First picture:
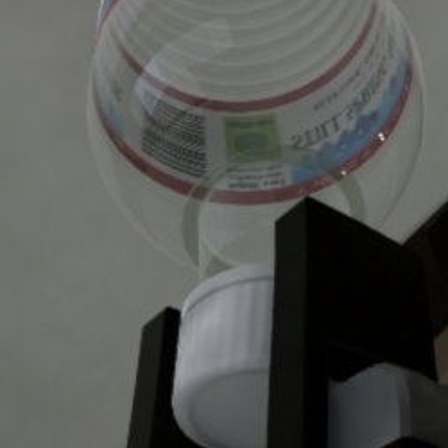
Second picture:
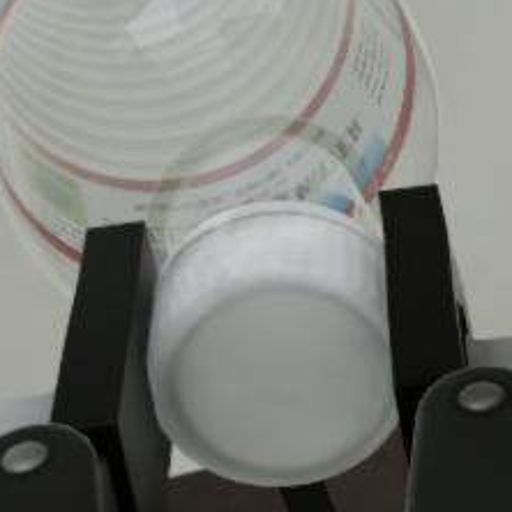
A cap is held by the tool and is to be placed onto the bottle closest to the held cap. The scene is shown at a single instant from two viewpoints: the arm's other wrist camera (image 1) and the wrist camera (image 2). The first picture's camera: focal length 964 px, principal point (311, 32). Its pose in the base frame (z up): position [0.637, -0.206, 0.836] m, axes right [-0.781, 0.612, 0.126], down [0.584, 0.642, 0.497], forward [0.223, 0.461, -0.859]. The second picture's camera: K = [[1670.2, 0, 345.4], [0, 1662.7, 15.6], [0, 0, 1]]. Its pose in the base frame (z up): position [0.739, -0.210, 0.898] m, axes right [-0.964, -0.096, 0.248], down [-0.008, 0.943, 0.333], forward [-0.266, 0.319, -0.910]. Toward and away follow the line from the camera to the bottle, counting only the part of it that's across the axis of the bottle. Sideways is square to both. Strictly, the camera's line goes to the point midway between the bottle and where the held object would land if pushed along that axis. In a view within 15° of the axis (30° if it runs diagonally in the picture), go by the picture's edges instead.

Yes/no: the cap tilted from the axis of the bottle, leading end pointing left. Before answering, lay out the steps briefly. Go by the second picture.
Leading end at (280, 309)
10 mm back along its center line: (278, 360)
If it were straight, that would be at (299, 355)
The difference has a component of 21.0 px left
At about 9.39 px/mm, that's 21.0 / 9.39 = 2.2 mm
Its rear end leans asin(2.2 / 10) = 13° that way, so its leading end points right
=> no
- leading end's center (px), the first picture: (278, 321)
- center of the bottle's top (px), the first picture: (275, 225)
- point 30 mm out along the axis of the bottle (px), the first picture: (296, 376)
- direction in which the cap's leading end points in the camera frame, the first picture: [0.01, -0.65, 0.76]
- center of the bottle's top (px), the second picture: (265, 229)
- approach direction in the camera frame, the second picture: [-0.25, -0.33, 0.91]
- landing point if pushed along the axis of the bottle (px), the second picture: (248, 235)
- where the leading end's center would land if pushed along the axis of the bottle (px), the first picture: (267, 235)
